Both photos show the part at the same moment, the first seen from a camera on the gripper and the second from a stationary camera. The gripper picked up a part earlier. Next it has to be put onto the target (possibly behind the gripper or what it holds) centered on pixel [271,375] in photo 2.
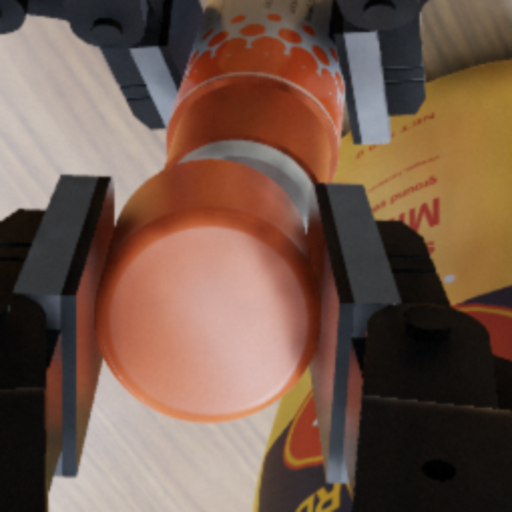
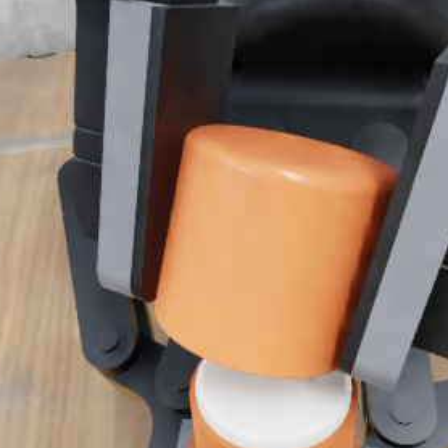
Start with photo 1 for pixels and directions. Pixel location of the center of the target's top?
[237, 214]
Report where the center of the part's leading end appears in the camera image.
[209, 254]
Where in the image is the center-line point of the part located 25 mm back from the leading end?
[208, 322]
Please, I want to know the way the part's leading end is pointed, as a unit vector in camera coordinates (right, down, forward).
[-0.03, -0.19, 0.98]
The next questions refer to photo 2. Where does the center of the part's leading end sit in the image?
[252, 323]
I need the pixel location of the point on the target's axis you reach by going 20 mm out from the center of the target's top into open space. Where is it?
[268, 267]
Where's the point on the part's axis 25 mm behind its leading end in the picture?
[296, 145]
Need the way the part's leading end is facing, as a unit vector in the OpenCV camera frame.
[-0.19, 0.91, 0.36]
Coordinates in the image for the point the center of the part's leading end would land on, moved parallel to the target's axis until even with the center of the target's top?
[254, 370]
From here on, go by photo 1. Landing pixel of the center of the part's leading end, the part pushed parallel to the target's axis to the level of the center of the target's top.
[219, 213]
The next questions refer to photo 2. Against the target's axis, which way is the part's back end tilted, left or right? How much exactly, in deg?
right, 15°
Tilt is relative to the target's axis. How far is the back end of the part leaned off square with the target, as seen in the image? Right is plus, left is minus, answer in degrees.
15°
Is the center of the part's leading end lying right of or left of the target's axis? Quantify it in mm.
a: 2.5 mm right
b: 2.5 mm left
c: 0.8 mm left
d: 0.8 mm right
b
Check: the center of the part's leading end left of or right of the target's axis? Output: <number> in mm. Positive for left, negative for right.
2.5
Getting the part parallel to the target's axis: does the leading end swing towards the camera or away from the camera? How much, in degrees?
away, 17°
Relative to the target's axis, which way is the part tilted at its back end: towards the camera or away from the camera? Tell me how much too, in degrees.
away, 17°
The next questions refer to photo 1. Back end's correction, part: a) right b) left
b
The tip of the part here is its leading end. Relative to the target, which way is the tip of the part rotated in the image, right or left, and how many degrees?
Left, 4 degrees
